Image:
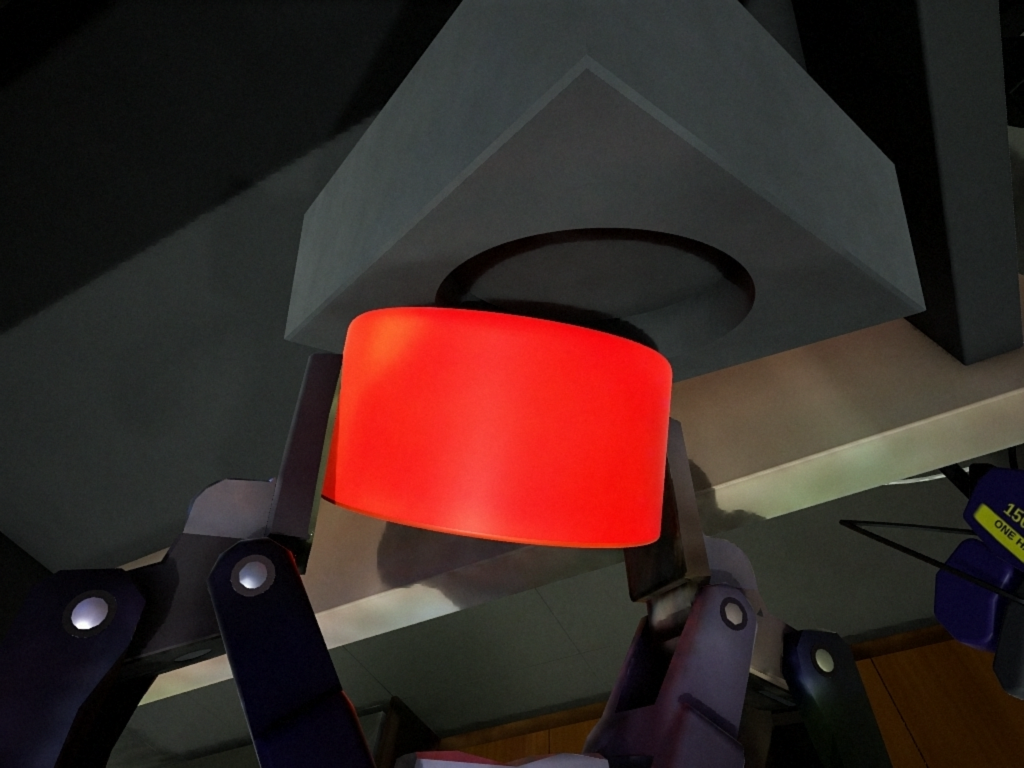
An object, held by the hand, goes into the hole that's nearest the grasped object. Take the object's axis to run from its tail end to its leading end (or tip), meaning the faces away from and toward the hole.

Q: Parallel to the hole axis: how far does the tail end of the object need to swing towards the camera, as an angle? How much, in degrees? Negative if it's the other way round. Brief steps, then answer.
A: If it were straight, the object would be seen about 68° from end-on
It's seen about 81° from end-on
Its tail end leans 81 - 68 = 13° further from the camera, so its leading end points nearer to the camera
Answer: 13
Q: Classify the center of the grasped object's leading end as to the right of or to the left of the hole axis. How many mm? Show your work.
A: Leading end at (511, 343), hole at (589, 315)
Gap along the axis ≈ 8.9 mm
Pushed straight in, it lands at (512, 306)
Its miss has a component of 76.5 px to the left
Scale that way ≈ 4.46 px/mm
Offset = 76.5 / 4.46 = 17.2 mm
Answer: left, 17.2 mm
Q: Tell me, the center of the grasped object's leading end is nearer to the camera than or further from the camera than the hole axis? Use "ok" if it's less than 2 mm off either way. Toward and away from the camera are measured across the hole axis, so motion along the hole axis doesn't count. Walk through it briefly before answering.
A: Leading end at (511, 343), hole at (589, 315)
Gap along the axis ≈ 8.9 mm
Pushed straight in, it lands at (512, 306)
Its miss has a component of 9.7 px nearer to the camera
Scale that way ≈ 1.94 px/mm
Offset = 9.7 / 1.94 = 5.0 mm
Answer: nearer
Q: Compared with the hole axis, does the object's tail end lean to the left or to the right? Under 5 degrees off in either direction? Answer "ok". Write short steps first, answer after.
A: Leading end at (511, 343)
30 mm back along its center line: (492, 482)
If it were straight, that would be at (507, 482)
The difference has a component of 18.1 px to the left
At about 4.83 px/mm, that's 18.1 / 4.83 = 3.7 mm
Its tail end leans asin(3.7 / 30) = 7° that way, so its leading end points to the right
Answer: left
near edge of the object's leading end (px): (491, 308)
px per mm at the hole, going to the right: 4.4
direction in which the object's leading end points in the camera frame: [0.14, -0.99, 0.08]
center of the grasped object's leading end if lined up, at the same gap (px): (589, 352)
